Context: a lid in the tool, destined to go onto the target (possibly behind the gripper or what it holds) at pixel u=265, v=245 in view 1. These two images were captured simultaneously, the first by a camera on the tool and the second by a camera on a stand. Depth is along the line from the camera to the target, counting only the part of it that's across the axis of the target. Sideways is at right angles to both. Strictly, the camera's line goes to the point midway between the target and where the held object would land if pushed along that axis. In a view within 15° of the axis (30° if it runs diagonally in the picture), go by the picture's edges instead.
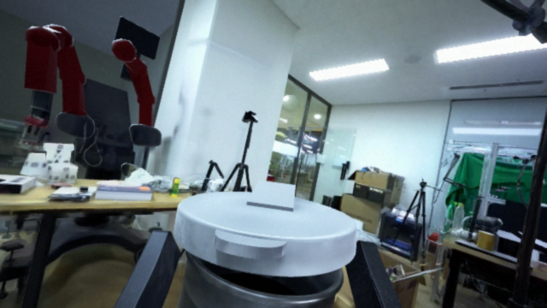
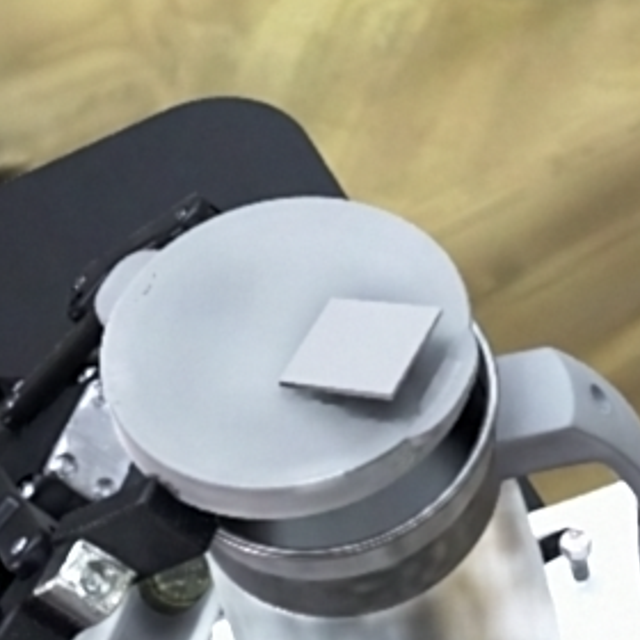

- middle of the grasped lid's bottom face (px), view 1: (265, 231)
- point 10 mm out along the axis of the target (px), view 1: (269, 227)
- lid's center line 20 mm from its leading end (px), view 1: (270, 192)
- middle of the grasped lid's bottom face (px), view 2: (294, 365)
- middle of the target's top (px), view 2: (326, 400)
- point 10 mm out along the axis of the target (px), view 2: (319, 378)
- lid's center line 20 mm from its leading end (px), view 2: (281, 313)
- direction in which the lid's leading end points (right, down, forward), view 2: [0.02, 0.70, 0.72]
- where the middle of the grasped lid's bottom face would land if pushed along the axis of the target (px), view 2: (301, 388)
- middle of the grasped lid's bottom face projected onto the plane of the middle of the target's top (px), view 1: (261, 250)
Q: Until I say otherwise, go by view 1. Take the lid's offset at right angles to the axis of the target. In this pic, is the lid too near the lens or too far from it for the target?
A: Too near
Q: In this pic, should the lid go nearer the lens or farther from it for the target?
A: Farther
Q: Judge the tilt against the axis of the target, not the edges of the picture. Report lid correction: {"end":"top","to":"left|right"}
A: {"end":"top","to":"right"}
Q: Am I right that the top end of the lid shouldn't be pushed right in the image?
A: No
